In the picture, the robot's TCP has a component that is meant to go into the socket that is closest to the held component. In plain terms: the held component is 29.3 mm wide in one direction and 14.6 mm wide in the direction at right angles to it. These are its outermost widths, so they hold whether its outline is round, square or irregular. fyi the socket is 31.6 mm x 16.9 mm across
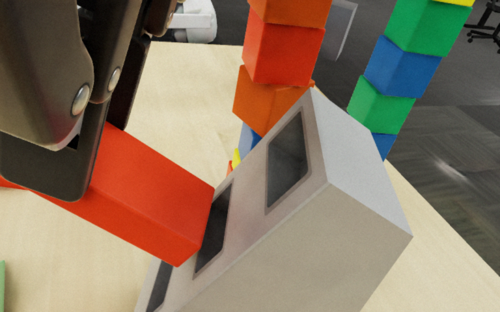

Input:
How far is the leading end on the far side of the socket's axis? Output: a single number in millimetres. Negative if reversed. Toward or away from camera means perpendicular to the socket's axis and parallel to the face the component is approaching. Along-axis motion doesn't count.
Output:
3.0

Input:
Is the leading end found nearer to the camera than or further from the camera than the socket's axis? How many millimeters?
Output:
Further, 3.0 mm

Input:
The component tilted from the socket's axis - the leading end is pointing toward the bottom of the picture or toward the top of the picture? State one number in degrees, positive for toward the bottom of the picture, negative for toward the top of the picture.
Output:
3.0

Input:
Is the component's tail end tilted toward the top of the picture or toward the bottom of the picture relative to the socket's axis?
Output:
Up

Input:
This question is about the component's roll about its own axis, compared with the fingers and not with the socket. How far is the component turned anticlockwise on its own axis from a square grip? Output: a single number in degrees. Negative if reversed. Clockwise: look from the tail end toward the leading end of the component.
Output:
1.1
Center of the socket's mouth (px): (214, 225)
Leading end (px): (198, 226)
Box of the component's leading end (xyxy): [177, 187, 216, 269]
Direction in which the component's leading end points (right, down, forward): [0.78, 0.54, 0.32]
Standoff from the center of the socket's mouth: 4.3 mm
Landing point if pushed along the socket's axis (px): (208, 231)
